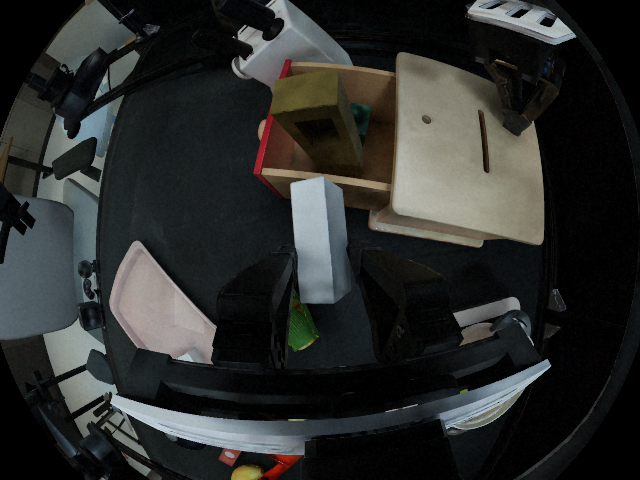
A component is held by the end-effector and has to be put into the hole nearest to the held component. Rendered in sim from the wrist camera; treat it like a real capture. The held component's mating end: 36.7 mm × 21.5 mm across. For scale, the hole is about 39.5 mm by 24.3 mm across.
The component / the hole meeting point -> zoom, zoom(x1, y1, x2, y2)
zoom(160, 20, 460, 320)
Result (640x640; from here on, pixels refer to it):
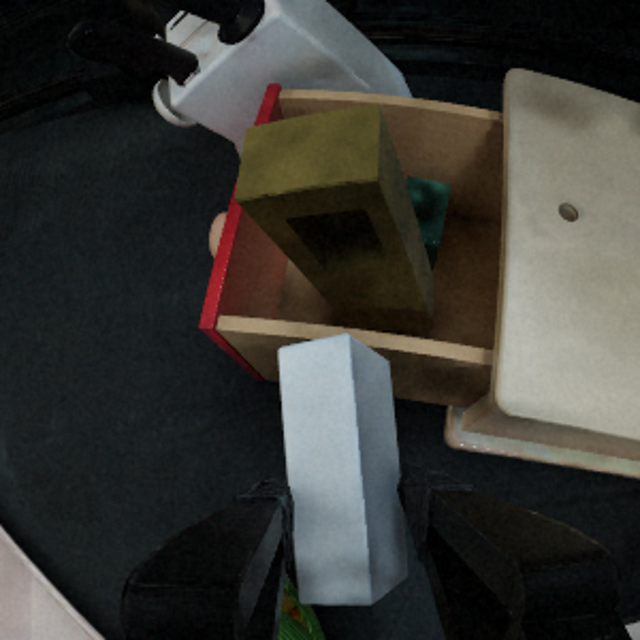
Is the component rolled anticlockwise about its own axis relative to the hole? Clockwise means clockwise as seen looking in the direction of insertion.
yes
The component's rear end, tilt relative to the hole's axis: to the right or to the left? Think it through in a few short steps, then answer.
Leading end at (337,353)
50 mm back along its center line: (352,521)
If it were straight, that would be at (330,521)
The difference has a component of 22.2 px to the right
At about 3.43 px/mm, that's 22.2 / 3.43 = 6.5 mm
Its rear end leans asin(6.5 / 50) = 7° that way, so its leading end points to the left
=> right
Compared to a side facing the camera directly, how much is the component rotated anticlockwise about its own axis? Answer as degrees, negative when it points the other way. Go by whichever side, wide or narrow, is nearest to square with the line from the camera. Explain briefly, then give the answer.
Across its leading end, its midline runs from (305,359) to (371,347)
Square to the camera, that would run from (302,356) to (373,350)
So it's rolled about 22° anticlockwise
=> 22
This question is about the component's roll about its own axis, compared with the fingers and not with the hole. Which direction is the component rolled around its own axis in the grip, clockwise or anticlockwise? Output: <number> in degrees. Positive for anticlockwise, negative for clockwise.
26
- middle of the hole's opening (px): (343,244)
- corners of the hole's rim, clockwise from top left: (284,219), (365,209), (392,266), (326,271)
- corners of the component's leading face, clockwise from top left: (275,347), (348,331), (389,359), (329,370)
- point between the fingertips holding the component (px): (346,475)
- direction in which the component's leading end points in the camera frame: [-0.09, -1.00, 0.03]
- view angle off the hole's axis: 62°
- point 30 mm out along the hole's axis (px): (338,330)
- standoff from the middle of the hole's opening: 37.5 mm
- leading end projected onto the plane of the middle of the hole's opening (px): (342,243)
